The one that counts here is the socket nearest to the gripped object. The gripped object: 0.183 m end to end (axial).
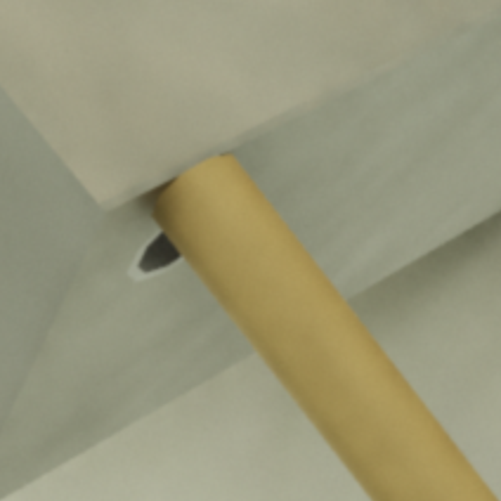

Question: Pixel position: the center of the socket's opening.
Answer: (184, 234)
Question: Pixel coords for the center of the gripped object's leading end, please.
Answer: (196, 189)
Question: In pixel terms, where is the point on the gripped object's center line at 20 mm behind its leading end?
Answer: (380, 428)
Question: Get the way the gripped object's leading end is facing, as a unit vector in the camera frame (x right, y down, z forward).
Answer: [-0.61, -0.77, 0.20]
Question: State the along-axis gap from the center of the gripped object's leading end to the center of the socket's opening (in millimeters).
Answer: 0.5 mm
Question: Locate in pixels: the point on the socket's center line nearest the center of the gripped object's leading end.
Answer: (189, 240)
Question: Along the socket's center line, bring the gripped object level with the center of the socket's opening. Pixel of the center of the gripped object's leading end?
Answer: (190, 183)
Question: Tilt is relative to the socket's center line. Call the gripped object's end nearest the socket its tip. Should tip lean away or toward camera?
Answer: toward
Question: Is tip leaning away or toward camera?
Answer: away
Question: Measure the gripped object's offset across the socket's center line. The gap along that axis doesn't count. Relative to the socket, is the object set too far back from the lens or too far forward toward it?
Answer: Too far forward toward the lens, 7.8 mm.
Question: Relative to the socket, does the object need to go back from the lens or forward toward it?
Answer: Back from the lens, 7.8 mm.
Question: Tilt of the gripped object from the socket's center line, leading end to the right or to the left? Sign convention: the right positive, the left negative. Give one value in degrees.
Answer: 2.1
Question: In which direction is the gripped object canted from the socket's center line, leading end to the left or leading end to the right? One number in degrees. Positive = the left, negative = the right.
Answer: -2.1
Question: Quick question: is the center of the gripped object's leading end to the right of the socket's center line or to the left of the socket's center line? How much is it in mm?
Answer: Right, 2.5 mm
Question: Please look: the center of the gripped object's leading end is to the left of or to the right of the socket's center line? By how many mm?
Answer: Right, 2.5 mm
